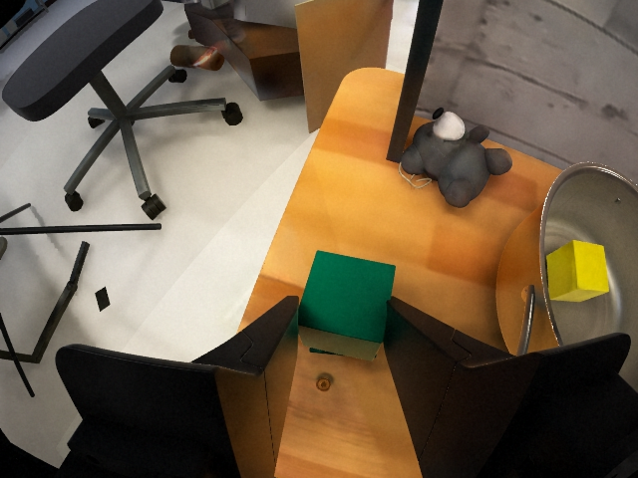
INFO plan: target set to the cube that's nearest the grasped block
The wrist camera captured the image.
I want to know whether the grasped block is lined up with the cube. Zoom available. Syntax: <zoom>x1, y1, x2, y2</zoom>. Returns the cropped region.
<zoom>280, 280, 430, 430</zoom>
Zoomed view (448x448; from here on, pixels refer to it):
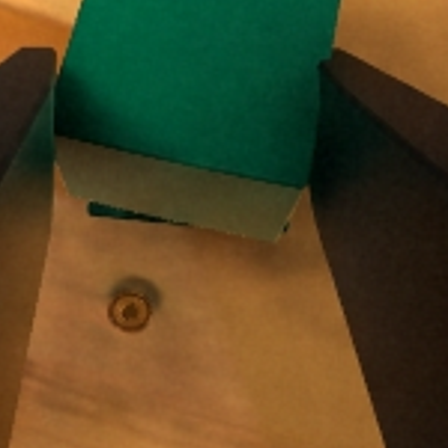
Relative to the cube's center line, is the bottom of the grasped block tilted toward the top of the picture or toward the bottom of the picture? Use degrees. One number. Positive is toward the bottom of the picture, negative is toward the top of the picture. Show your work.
Bottom at (195, 123)
20 mm back along its center line: (199, 70)
If it were straight, that would be at (201, 106)
The difference has a component of 36.0 px toward the top of the picture
At about 8.15 px/mm, that's 36.0 / 8.15 = 4.4 mm
Its top leans asin(4.4 / 20) = 13° that way, so its bottom points toward the bottom of the picture
Final answer: +13
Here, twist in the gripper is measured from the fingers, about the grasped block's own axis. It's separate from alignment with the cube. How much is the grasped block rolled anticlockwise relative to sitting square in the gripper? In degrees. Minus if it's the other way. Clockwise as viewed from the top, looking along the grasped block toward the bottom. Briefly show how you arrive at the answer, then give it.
Across its bottom, its midline runs from (94, 101) to (297, 145)
Square in the fingers, that would run from (90, 126) to (298, 119)
So it's rolled about 15° clockwise
Final answer: -15
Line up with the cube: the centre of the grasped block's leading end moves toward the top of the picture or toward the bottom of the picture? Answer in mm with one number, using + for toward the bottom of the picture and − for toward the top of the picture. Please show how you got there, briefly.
Bottom at (195, 123), cube at (197, 126)
Gap along the axis ≈ 5.3 mm
Pushed straight on, it lands at (193, 127)
Its miss has a component of 0.8 px toward the bottom of the picture
Scale that way ≈ 6.73 px/mm
Offset = 0.8 / 6.73 = 0.1 mm
Final answer: -0.1
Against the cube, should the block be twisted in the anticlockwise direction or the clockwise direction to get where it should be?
anticlockwise
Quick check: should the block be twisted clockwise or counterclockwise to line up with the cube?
counterclockwise
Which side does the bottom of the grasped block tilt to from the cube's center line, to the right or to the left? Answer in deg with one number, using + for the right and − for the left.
0
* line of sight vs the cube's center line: 6 deg
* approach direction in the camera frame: [0.05, 0.36, 0.93]
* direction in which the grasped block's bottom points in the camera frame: [0.05, 0.56, 0.83]
